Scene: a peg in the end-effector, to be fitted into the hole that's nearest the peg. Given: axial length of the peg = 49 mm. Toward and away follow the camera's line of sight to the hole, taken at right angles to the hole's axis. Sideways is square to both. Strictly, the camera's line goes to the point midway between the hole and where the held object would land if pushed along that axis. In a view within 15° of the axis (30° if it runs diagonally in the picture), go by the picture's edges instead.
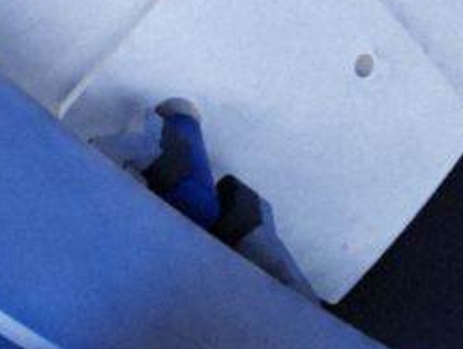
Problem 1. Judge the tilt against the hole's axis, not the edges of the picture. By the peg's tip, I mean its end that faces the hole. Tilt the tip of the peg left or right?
Left
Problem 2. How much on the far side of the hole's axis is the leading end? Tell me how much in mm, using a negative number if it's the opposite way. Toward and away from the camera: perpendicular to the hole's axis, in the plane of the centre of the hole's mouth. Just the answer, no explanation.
3
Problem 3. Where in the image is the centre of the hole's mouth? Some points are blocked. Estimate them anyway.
(175, 122)
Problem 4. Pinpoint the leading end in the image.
(178, 134)
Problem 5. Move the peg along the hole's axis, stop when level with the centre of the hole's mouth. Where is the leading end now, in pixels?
(176, 132)
